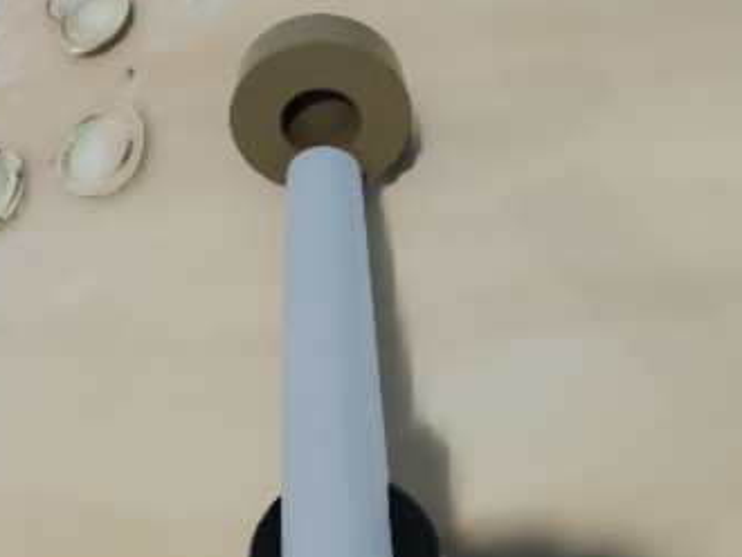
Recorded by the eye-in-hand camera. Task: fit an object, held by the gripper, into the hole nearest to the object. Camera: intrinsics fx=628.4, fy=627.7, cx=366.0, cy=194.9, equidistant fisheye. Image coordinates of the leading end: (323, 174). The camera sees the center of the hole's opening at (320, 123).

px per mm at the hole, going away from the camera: 2.3
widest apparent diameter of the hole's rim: 81 px
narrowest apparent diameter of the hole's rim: 67 px
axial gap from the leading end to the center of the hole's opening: 23.6 mm
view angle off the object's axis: 42°
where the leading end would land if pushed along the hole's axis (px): (322, 133)
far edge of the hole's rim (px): (321, 156)

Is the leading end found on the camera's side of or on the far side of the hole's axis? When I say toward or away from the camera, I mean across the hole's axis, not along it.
far side

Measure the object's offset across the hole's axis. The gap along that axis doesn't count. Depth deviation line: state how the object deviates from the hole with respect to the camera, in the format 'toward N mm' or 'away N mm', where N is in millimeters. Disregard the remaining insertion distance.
away 4.4 mm
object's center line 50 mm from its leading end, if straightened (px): (327, 288)
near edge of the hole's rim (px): (319, 88)
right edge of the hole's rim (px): (361, 122)

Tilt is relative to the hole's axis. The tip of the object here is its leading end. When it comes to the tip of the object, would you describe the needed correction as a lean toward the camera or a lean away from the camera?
Away

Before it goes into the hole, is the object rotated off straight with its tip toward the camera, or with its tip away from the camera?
It's rotated with its tip toward the camera.

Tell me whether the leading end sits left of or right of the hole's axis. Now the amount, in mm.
right, 0.6 mm
